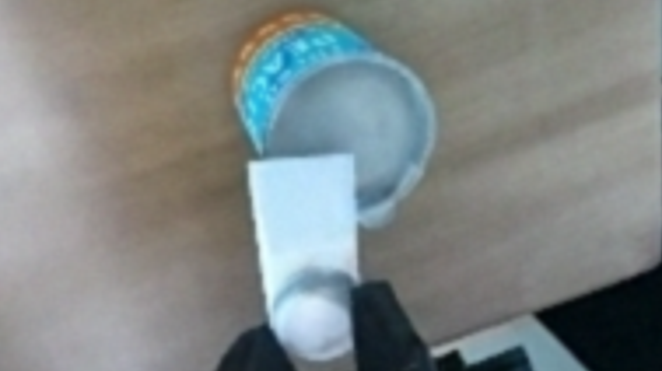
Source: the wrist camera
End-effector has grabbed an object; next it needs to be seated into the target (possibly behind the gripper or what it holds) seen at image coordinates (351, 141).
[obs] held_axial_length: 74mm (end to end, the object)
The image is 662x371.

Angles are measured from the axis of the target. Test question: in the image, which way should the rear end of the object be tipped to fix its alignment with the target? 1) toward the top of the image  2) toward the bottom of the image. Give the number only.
1

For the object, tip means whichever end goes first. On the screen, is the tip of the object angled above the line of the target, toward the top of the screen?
Yes

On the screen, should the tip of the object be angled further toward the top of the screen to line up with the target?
No

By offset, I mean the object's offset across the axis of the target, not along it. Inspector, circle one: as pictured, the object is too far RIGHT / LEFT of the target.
Left

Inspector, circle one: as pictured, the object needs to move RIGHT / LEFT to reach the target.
Right

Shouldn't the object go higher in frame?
Yes

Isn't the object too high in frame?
No

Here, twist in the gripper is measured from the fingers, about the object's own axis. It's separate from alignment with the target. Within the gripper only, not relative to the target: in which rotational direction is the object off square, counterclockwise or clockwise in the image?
Clockwise

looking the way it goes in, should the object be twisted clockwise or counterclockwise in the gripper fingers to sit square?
counterclockwise

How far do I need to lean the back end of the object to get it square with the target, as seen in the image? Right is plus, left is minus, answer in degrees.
9°
